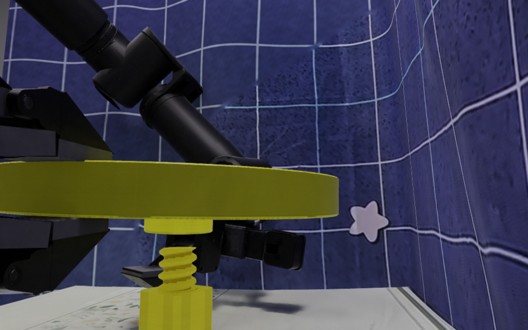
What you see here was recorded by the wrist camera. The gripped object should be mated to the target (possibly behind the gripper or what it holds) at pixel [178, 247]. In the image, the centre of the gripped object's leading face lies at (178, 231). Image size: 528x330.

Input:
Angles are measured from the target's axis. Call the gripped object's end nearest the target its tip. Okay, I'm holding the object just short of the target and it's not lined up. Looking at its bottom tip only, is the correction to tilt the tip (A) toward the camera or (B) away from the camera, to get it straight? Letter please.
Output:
A
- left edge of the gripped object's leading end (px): (143, 231)
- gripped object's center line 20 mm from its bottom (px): (180, 198)
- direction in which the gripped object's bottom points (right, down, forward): [-0.02, 1.00, -0.09]
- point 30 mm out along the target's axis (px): (180, 197)
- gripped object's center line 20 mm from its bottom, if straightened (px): (179, 198)
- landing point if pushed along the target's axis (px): (178, 247)
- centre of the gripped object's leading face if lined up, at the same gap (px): (179, 231)
